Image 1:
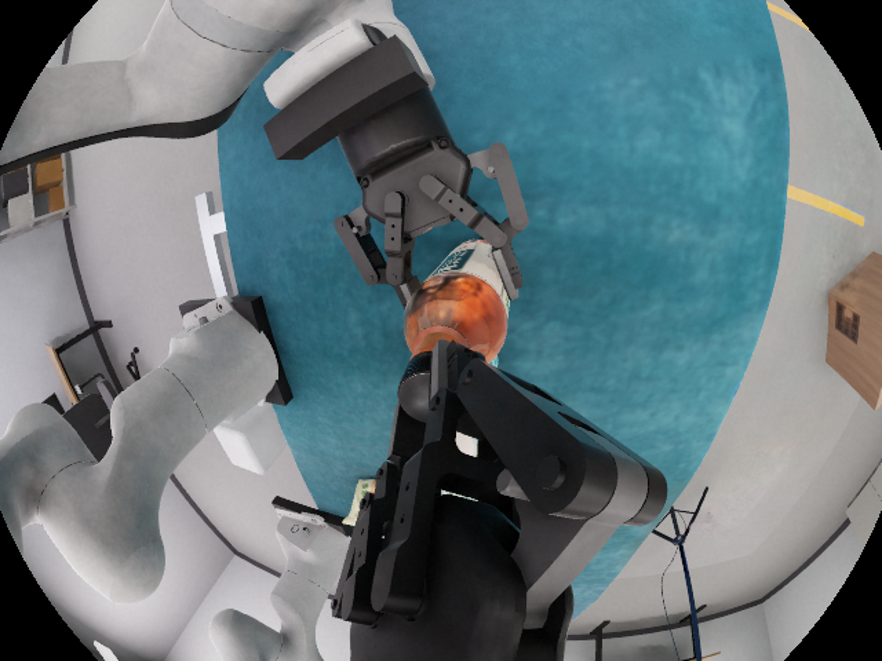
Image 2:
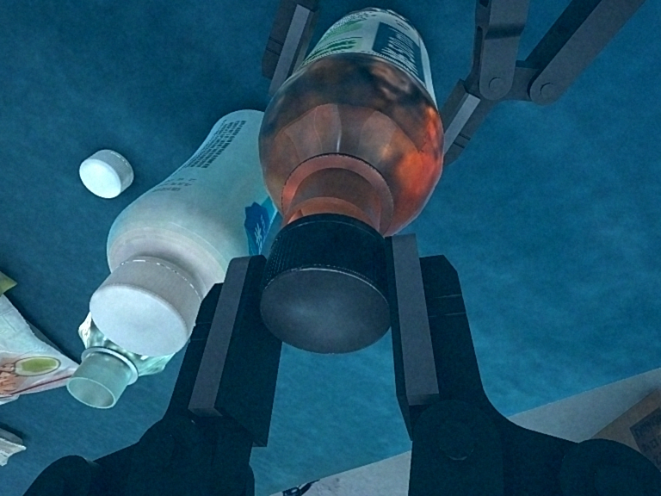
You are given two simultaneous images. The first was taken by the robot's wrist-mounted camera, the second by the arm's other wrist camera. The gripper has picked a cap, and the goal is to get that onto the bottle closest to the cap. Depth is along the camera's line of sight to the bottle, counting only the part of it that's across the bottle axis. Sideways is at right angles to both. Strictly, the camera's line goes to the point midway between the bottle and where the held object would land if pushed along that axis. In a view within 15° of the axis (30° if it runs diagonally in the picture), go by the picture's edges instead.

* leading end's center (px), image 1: (435, 377)
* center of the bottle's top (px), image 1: (433, 369)
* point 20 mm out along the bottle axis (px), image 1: (422, 393)
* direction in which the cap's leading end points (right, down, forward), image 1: [0.11, -0.45, 0.89]
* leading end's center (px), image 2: (330, 261)
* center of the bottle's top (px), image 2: (328, 240)
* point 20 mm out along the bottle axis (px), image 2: (314, 293)
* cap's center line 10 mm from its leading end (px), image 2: (327, 291)
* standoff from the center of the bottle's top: 5.8 mm
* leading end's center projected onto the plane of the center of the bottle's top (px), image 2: (333, 248)
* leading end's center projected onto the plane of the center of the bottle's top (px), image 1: (438, 371)

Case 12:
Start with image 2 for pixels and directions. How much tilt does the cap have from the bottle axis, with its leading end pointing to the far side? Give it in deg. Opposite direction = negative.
-4.8

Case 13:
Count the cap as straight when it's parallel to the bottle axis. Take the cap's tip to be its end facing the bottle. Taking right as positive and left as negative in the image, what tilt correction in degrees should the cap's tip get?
4.9°

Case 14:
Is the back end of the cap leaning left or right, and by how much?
Right, 4.9°

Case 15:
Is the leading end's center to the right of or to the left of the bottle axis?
right

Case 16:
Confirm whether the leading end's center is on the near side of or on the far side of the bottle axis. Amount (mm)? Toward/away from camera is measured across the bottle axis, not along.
1.9 mm to the far side

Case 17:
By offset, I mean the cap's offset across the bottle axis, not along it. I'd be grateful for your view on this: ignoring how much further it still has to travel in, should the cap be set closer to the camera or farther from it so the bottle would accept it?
closer
